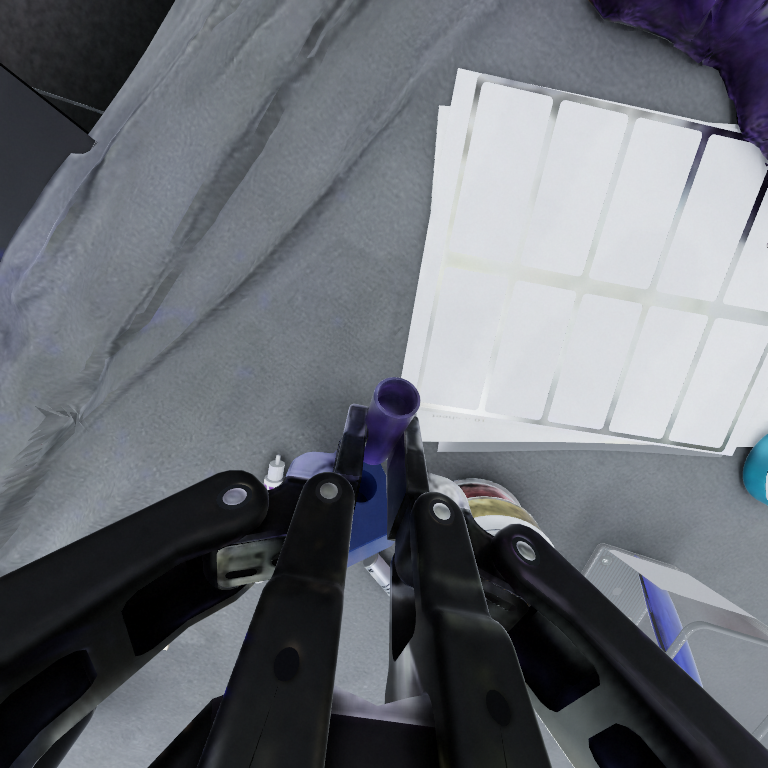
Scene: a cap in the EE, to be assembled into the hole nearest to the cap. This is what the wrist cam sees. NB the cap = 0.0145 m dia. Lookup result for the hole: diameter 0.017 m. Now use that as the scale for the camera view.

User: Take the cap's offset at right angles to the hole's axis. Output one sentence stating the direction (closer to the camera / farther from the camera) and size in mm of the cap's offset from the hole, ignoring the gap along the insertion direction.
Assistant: The cap is 2.1 mm farther from the camera.
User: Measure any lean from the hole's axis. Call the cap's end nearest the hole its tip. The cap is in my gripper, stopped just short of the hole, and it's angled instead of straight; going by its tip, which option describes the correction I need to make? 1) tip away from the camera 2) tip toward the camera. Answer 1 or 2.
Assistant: 2
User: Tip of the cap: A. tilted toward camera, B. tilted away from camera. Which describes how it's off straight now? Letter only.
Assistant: B
